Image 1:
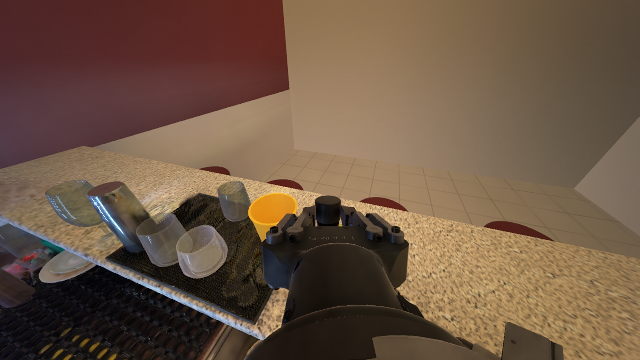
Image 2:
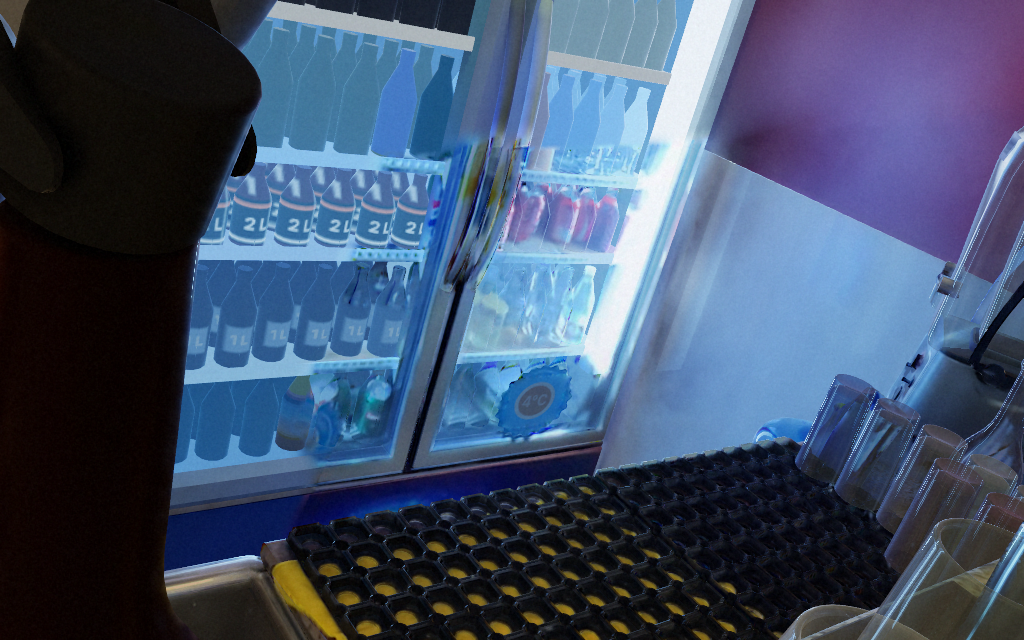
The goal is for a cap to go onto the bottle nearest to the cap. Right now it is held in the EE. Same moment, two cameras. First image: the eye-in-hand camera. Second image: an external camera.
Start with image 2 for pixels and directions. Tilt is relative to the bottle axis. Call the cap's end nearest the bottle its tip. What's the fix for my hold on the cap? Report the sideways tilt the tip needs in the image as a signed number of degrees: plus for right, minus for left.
10°

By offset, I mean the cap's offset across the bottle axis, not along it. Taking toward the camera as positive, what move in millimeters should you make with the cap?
0.7 mm

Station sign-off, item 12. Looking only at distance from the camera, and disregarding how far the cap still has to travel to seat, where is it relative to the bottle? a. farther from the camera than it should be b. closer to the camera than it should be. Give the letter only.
a

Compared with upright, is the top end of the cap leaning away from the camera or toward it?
toward

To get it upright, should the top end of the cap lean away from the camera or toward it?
away
